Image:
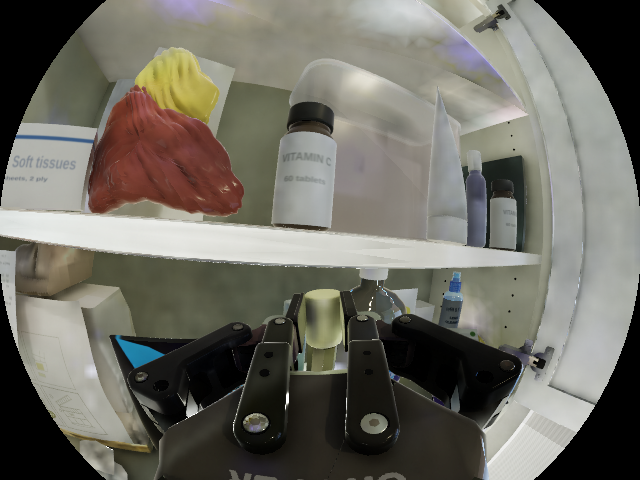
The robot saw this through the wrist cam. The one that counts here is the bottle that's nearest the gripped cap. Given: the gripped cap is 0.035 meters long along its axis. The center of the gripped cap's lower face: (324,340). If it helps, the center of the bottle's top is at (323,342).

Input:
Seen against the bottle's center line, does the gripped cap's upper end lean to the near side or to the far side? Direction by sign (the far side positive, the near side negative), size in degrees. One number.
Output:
-2
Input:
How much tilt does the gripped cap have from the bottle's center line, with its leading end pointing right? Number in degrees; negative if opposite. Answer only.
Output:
7
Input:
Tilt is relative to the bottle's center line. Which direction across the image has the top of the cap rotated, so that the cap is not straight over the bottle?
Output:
Left
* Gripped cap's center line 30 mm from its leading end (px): (322,300)
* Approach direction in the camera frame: [-0.08, 1.00, 0.01]
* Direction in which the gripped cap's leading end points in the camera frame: [0.04, 1.00, 0.04]
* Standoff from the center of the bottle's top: 2.8 mm
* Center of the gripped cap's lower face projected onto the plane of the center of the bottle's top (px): (323,344)
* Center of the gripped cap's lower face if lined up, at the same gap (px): (323,339)
